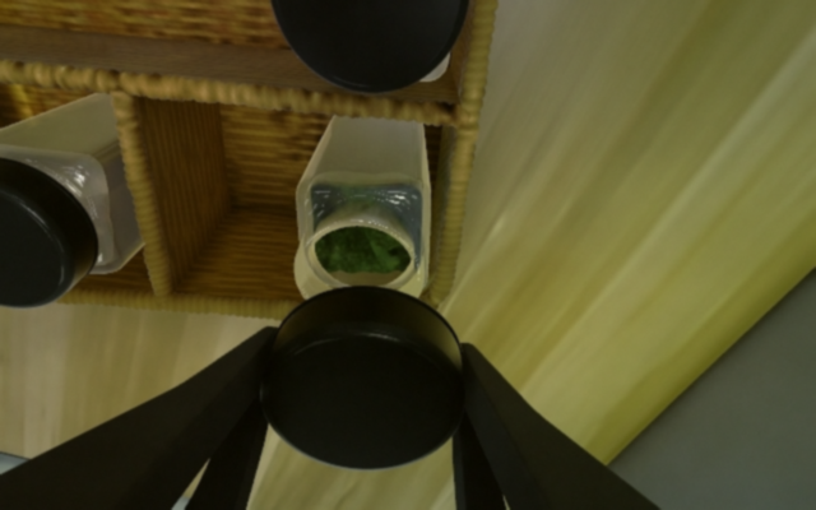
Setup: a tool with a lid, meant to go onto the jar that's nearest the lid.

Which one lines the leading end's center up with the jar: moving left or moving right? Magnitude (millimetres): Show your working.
Leading end at [367, 363], jar at [358, 276]
Gap along the axis ≈ 32.5 mm
Pushed straight on, it lands at [376, 283]
Its miss has a component of 18.5 px right
Scale that way ≈ 3.49 px/mm
Offset = 18.5 / 3.49 = 5.3 mm
Answer: 5.3 mm left

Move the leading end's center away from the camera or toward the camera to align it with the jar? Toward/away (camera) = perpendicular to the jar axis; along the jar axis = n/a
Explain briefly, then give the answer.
Leading end at [367, 363], jar at [358, 276]
Gap along the axis ≈ 32.5 mm
Pushed straight on, it lands at [376, 283]
Its miss has a component of 4.1 px away from the camera
Scale that way ≈ 2.89 px/mm
Offset = 4.1 / 2.89 = 1.4 mm
Answer: Toward

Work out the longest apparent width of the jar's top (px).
132

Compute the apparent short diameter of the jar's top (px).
109

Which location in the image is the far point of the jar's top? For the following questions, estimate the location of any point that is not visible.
[352, 327]

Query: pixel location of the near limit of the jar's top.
[366, 218]

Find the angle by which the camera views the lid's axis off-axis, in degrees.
44

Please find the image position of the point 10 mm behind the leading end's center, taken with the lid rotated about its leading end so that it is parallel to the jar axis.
[364, 396]
